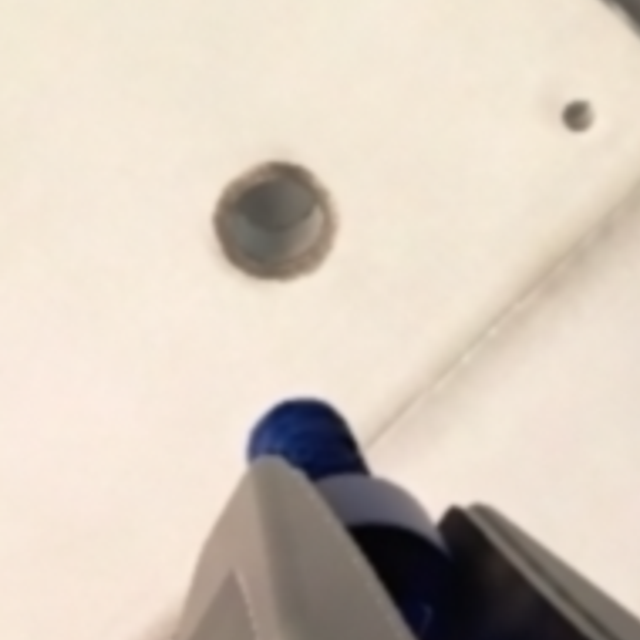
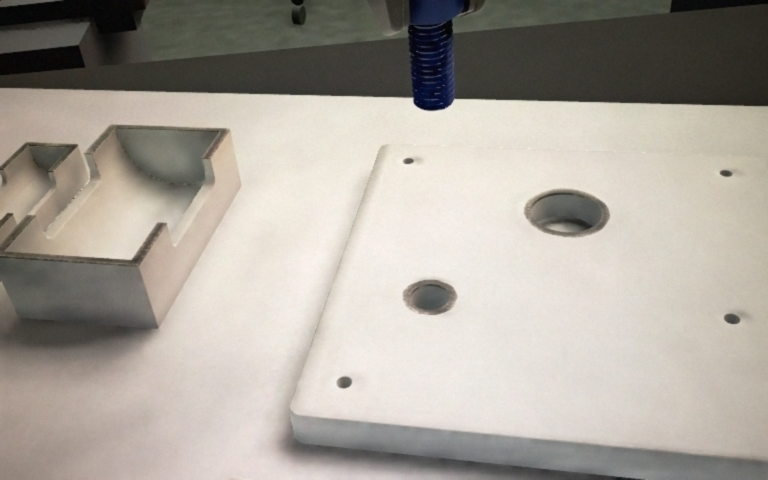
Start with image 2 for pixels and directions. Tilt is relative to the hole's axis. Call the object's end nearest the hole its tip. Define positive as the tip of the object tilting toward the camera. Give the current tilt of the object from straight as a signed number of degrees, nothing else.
-9
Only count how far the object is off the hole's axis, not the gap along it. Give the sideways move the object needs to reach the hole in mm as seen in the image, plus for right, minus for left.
-2.8 mm
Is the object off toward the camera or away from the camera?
toward the camera
